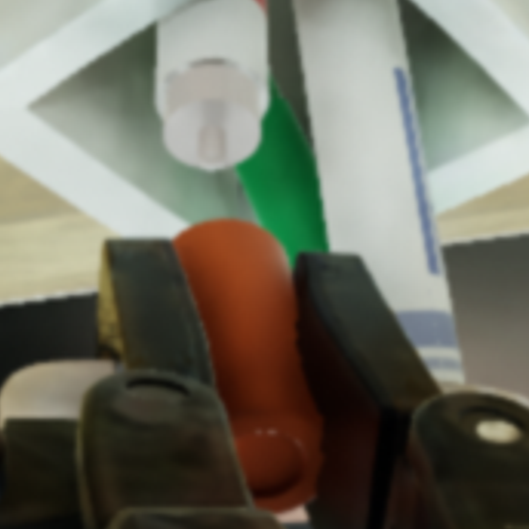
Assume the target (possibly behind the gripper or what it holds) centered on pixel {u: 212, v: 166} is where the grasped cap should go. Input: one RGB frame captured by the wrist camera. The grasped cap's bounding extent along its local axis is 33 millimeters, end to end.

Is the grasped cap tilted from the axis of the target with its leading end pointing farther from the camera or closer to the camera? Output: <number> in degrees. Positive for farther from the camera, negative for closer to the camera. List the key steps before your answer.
If it were straight, the grasped cap would be seen about 56° from end-on
It's seen about 36° from end-on
Its rear end leans 56 - 36 = 20° closer to the camera, so its leading end points farther from the camera
Answer: 20
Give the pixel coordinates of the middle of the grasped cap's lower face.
(220,274)
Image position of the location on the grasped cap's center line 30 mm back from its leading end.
(258,446)
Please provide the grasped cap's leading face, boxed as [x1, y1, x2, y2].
[152, 217, 289, 329]
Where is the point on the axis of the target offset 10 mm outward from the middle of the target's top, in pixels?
(216,232)
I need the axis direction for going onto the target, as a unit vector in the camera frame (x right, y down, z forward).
[0.05, -0.81, 0.58]
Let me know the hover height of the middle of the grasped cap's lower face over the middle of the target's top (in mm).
15.8 mm
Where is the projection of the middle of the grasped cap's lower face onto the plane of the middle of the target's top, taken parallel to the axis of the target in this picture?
(214,167)
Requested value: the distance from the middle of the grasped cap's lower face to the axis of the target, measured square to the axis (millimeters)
0.4 mm
